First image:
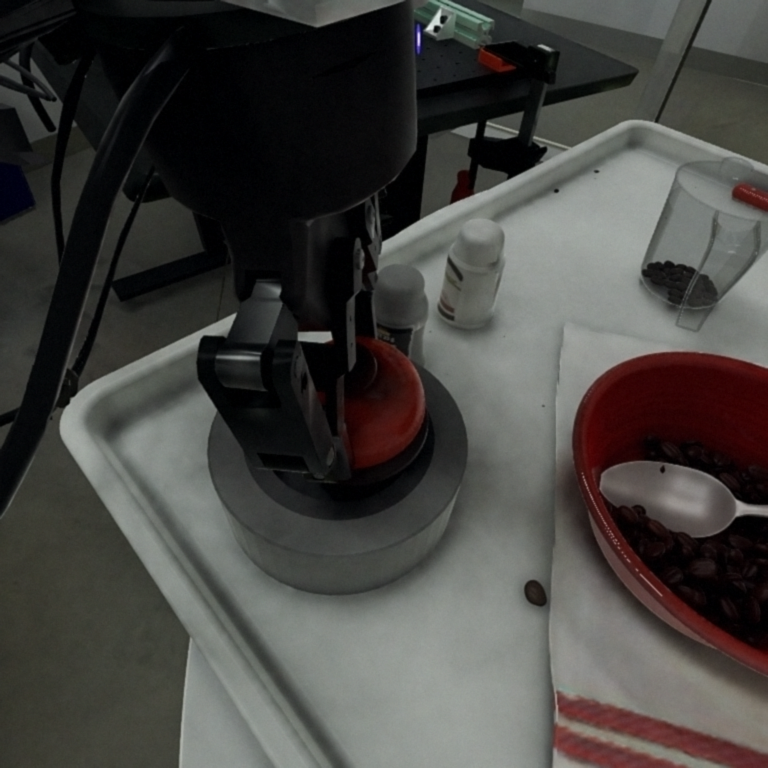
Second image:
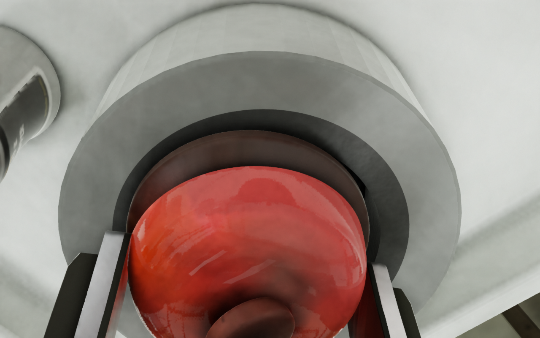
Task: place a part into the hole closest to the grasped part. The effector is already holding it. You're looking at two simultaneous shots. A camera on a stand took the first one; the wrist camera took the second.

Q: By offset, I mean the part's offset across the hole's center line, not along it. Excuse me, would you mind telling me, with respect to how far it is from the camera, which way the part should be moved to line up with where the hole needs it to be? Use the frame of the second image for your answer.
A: Farther from the camera
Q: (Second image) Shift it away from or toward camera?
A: Away
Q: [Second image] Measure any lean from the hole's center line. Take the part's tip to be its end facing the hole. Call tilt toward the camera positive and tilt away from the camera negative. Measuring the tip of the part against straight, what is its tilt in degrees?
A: +2°
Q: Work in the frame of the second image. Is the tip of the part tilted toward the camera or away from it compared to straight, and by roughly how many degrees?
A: Toward the camera, 2°
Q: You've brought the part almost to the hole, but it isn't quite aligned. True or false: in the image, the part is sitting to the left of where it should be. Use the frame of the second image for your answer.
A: True
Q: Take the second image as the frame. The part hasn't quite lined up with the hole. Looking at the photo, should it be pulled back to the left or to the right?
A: It should be pulled back to the right.
